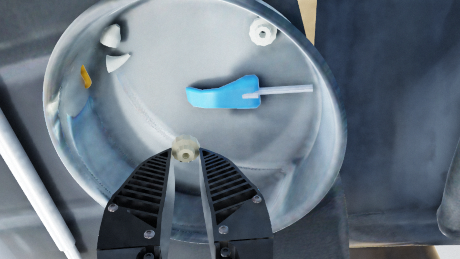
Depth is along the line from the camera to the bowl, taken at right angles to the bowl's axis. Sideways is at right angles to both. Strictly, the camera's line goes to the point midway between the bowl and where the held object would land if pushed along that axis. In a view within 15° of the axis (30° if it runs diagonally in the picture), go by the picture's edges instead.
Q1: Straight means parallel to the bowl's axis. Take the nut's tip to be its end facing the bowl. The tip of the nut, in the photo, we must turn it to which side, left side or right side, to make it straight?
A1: right
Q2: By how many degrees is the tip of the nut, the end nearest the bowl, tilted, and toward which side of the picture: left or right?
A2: 12.9° to the left
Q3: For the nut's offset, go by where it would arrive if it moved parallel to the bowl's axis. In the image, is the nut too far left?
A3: Yes
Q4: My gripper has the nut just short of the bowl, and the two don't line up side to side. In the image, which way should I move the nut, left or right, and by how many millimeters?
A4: Right, 1.3 mm
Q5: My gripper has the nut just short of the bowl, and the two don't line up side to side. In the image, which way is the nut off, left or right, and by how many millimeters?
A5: Left, 1.3 mm
